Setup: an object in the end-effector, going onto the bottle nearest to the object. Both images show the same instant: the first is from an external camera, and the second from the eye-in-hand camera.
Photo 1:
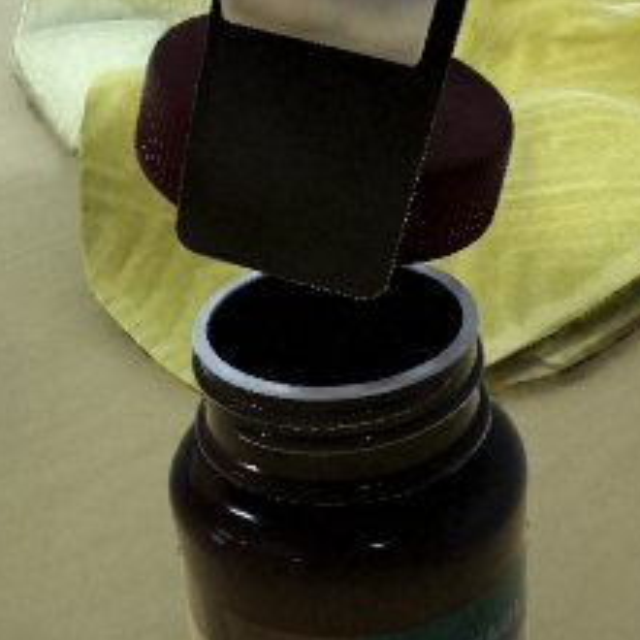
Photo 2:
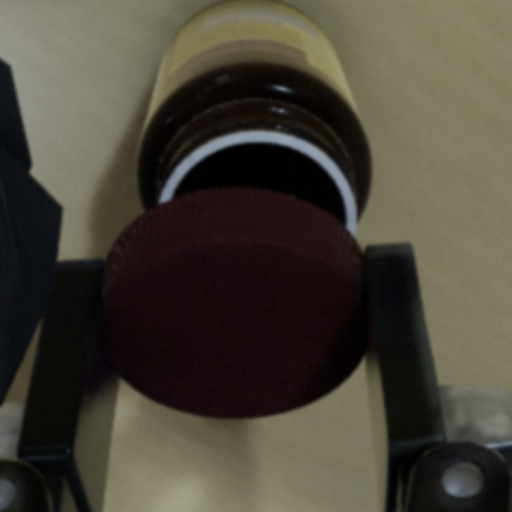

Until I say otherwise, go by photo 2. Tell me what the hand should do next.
Swing the object's back end 16° towards the camera, pivoting on its leading end. Move the object 3.7 mm right. Then push it straight on.
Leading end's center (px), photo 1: (316, 167)
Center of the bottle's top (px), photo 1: (334, 316)
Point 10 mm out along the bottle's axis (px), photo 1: (328, 244)
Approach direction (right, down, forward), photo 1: [0.08, 0.87, 0.49]
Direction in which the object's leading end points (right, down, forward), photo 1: [-0.19, 0.82, 0.55]
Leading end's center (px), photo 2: (235, 288)
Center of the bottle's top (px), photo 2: (256, 226)
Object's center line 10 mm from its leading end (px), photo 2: (234, 336)
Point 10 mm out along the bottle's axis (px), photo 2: (257, 252)
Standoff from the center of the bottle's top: 21.5 mm
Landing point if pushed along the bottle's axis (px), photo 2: (235, 228)
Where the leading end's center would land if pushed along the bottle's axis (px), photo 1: (330, 332)
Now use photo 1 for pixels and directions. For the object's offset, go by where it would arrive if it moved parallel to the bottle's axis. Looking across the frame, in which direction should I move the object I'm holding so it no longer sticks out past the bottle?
To the right.
